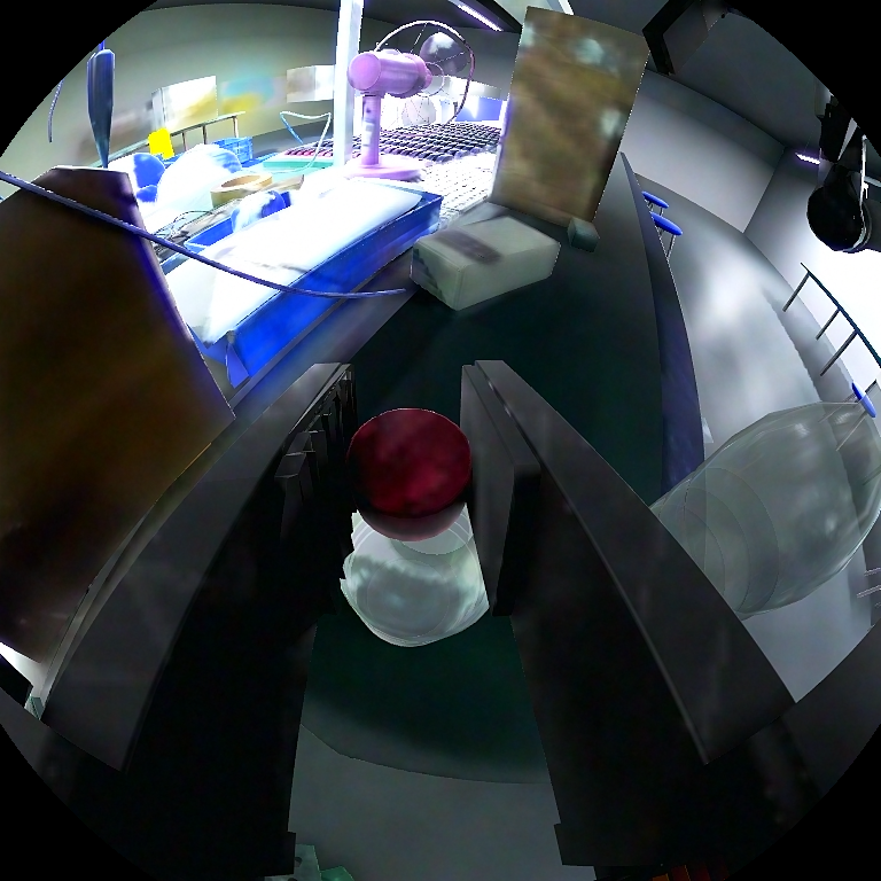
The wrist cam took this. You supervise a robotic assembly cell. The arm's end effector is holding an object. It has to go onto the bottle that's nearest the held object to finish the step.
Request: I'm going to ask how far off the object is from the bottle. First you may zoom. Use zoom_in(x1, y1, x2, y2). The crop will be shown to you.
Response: zoom_in(290, 400, 540, 650)
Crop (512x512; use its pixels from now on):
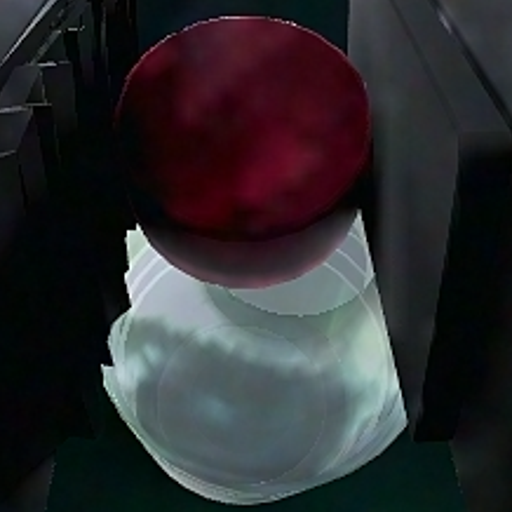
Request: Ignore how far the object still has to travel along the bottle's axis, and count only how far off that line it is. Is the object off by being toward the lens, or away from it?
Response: Away from the lens, 0.9 mm.
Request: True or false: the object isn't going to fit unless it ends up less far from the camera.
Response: True
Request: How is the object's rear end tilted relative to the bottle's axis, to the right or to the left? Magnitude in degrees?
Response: 4 degrees left
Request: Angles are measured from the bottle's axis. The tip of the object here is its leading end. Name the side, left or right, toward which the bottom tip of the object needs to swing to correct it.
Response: left
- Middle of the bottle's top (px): (294, 225)
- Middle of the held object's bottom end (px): (245, 182)
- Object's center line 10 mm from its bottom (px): (243, 135)
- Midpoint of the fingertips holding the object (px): (242, 43)
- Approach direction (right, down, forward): [-0.12, 0.56, 0.82]
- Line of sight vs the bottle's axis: 24 degrees
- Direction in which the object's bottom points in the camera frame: [-0.05, 0.57, 0.82]
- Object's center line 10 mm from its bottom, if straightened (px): (251, 136)
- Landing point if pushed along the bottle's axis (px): (242, 208)
